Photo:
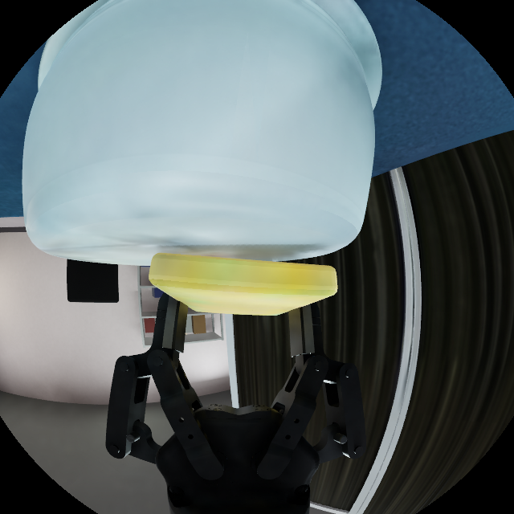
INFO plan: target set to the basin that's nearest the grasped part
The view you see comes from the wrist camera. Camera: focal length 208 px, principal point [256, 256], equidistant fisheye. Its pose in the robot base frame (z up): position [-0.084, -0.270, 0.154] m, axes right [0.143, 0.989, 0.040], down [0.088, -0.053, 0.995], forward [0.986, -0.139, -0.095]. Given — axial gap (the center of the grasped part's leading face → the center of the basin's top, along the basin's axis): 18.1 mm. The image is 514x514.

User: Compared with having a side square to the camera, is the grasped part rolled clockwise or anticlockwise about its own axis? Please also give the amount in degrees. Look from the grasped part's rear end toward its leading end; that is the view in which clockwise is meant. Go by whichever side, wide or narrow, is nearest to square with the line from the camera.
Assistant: clockwise, 2.7°
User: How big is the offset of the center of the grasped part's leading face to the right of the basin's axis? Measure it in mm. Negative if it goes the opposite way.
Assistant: 28.1
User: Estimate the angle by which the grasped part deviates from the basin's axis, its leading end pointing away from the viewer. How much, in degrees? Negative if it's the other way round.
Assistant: 14.1
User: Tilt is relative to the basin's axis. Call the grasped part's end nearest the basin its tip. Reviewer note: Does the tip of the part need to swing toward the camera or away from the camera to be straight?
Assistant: The tip needs to swing 14.1° toward the camera.
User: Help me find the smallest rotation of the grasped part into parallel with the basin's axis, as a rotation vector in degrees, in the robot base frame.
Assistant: [-1, 15, 0]
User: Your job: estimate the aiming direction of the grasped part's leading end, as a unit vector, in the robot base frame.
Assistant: [0.26, 0.02, -0.96]
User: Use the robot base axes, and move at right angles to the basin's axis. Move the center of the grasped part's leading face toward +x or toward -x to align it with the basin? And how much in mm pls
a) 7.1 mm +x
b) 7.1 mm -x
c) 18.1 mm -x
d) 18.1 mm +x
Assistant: b
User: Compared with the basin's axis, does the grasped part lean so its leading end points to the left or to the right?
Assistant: right
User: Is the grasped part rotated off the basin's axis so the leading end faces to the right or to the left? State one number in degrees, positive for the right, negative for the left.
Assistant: 6.2
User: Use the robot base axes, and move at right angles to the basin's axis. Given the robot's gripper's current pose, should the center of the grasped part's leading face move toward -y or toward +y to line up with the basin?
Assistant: -y
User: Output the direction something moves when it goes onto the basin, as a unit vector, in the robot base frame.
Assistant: [0.00, 0.00, -1.00]
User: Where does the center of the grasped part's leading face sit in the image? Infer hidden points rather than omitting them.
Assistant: [240, 287]
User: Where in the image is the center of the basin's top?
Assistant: [192, 257]
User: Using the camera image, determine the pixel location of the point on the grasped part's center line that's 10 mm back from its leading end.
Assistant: [240, 304]
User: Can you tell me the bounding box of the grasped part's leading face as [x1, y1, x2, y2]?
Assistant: [151, 250, 340, 301]
